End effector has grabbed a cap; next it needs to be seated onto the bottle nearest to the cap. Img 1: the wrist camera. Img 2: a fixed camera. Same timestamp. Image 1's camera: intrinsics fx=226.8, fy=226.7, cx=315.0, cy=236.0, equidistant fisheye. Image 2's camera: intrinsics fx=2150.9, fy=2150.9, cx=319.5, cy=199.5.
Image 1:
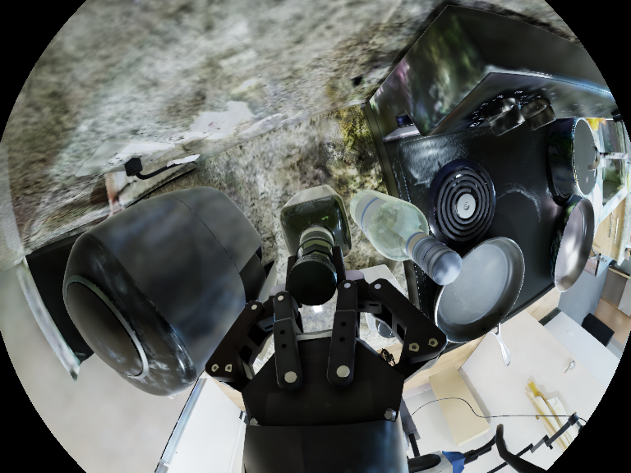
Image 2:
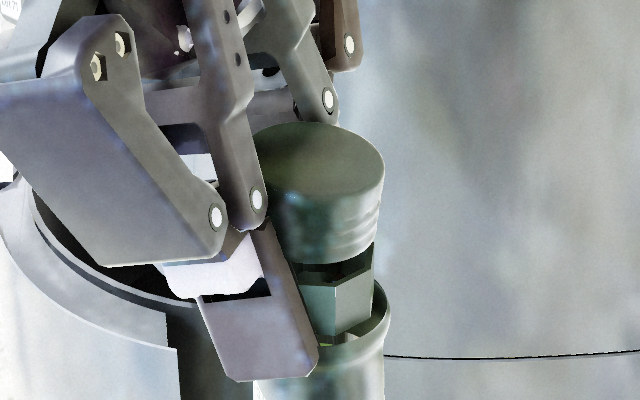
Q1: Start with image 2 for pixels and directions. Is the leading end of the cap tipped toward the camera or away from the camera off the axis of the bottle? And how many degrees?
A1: Toward, 1.6°
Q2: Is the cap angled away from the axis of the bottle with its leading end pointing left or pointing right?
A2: Left
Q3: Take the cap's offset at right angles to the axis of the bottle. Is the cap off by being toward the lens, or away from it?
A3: Away from the lens, 3.9 mm.
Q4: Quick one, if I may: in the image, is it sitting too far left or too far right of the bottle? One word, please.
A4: left
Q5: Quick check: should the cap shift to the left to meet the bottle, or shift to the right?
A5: It should shift to the right.
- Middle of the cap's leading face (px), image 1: (314, 275)
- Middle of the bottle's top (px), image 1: (316, 266)
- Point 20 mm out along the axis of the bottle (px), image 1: (316, 279)
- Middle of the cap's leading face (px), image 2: (305, 223)
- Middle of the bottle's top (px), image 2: (317, 252)
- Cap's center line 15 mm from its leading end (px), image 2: (312, 165)
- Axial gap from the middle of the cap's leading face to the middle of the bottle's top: 5.1 mm
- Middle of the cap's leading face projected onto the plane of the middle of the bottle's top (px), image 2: (305, 242)
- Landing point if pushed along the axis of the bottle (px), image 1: (314, 272)
